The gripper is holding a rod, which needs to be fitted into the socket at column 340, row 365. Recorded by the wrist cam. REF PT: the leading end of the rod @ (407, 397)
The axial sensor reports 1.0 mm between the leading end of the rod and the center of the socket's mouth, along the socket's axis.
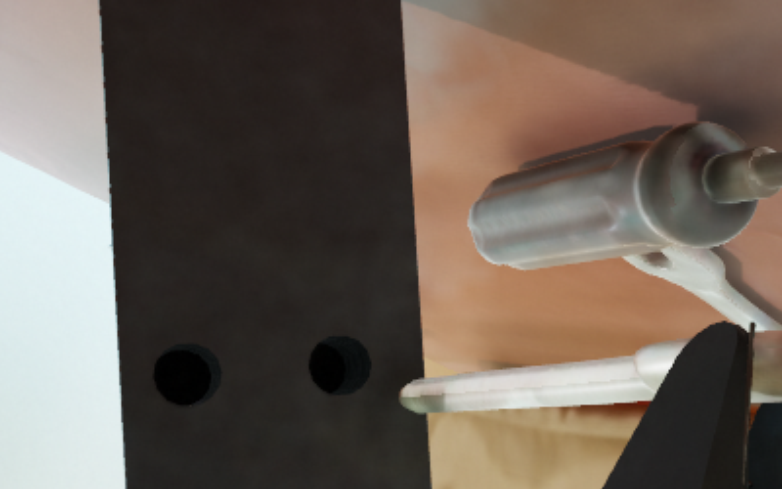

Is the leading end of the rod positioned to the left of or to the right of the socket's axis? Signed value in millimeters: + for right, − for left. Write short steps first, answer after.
Leading end at (407, 397), socket at (340, 365)
Gap along the axis ≈ 1.0 mm
Pushed straight in, it lands at (405, 397)
Its miss has a component of 65.8 px right
Scale that way ≈ 7.56 px/mm
Offset = 65.8 / 7.56 = 8.7 mm
=> +8.7
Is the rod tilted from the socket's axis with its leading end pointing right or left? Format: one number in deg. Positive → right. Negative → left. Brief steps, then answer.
Leading end at (407, 397)
50 mm back along its center line: (628, 379)
If it were straight, that would be at (521, 393)
The difference has a component of 111.8 px right
At about 9.65 px/mm, that's 111.8 / 9.65 = 11.6 mm
Its back end leans asin(11.6 / 50) = 13° that way, so its leading end points left
=> -13
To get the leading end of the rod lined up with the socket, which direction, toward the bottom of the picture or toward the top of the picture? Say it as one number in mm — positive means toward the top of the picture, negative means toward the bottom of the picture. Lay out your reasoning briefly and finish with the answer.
Leading end at (407, 397), socket at (340, 365)
Gap along the axis ≈ 1.0 mm
Pushed straight in, it lands at (405, 397)
Its miss has a component of 31.6 px toward the bottom of the picture
Scale that way ≈ 7.56 px/mm
Offset = 31.6 / 7.56 = 4.2 mm
=> +4.2
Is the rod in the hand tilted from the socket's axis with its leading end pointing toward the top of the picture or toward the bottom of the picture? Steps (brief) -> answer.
Leading end at (407, 397)
50 mm back along its center line: (628, 379)
If it were straight, that would be at (521, 393)
The difference has a component of 15.0 px toward the top of the picture
At about 10.29 px/mm, that's 15.0 / 10.29 = 1.5 mm
Its back end leans asin(1.5 / 50) = 2° that way, so its leading end points toward the bottom of the picture
=> Down
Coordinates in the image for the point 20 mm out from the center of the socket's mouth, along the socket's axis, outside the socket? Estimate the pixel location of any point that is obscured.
(368, 359)
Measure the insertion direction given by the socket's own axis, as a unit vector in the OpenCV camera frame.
[-0.37, 0.06, 0.93]
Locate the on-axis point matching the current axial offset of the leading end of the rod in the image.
(341, 365)
